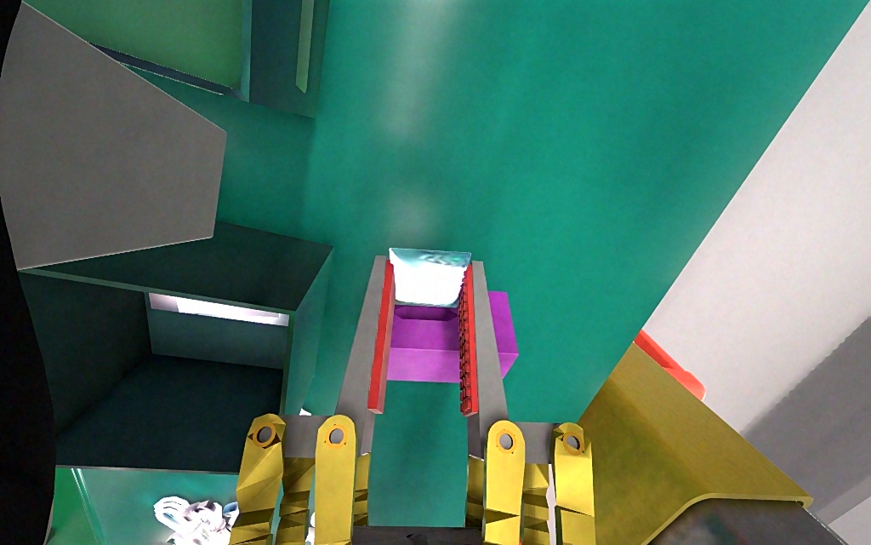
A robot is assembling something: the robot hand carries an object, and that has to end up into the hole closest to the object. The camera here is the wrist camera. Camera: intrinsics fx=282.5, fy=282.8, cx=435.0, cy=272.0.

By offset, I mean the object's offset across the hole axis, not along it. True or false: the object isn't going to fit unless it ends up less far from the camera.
True
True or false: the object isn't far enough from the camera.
False
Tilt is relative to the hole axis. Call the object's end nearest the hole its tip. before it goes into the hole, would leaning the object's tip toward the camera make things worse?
no
